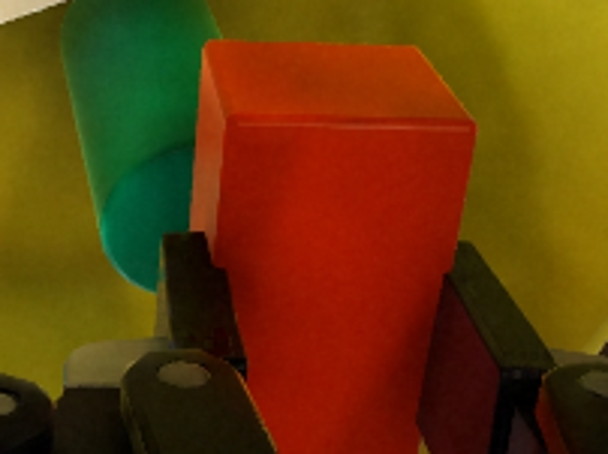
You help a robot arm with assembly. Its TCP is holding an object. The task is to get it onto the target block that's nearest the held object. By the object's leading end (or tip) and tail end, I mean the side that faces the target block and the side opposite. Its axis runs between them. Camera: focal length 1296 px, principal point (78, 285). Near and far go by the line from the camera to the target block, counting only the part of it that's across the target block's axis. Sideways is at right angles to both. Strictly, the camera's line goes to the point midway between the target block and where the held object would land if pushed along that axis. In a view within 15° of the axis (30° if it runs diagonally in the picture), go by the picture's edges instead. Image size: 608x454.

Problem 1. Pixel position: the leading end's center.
(287, 242)
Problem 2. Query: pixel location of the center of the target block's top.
(196, 224)
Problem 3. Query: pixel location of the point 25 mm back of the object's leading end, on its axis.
(315, 329)
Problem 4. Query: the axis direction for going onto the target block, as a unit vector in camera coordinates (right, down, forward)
[-0.11, -0.61, 0.79]
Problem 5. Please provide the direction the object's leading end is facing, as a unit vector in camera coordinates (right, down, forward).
[0.00, -0.47, 0.89]
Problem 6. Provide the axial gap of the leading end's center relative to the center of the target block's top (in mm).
8.2 mm
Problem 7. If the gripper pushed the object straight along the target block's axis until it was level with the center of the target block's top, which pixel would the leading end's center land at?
(274, 210)
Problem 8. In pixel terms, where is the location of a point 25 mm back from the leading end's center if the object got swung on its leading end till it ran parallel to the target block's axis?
(333, 356)
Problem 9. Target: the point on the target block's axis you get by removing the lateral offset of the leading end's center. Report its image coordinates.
(206, 257)
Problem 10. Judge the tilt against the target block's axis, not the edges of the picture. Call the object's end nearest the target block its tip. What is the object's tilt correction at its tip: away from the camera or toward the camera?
The tip needs 12° toward the camera.
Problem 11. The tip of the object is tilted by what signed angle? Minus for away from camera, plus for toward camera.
-12°
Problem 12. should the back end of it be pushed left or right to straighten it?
right
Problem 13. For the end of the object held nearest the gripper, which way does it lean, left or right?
left
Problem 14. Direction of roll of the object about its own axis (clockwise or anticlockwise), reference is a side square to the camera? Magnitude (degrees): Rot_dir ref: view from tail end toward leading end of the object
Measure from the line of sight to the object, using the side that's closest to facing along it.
Clockwise, 22 degrees
